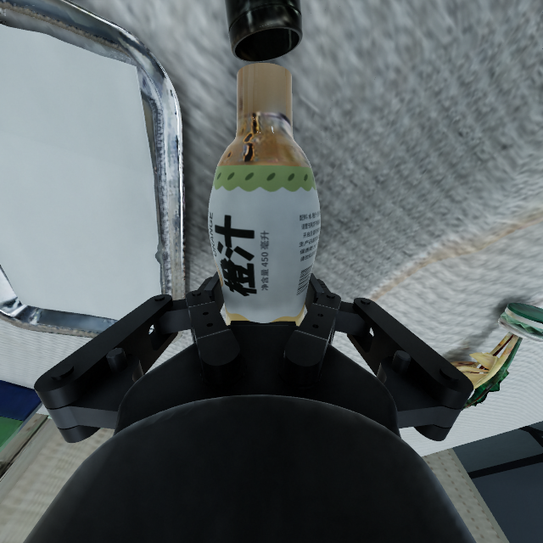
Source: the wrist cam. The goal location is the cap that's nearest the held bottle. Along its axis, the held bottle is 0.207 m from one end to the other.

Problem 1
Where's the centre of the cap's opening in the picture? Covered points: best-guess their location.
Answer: [266, 46]

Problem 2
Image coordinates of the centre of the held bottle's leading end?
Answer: [264, 77]

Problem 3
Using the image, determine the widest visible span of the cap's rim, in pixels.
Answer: 66 px

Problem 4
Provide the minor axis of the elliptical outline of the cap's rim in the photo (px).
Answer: 30 px

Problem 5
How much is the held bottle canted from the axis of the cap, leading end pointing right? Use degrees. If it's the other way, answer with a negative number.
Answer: +9

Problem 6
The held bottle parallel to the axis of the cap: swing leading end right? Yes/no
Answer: No

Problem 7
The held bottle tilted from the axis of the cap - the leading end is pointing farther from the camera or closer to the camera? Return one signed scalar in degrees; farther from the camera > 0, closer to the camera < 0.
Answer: +7

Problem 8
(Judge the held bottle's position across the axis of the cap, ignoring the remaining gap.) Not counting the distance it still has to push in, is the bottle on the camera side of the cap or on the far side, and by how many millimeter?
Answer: On the far side, 2.4 mm.

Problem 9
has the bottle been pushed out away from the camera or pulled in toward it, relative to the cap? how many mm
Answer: pushed out away from the camera, 2.4 mm
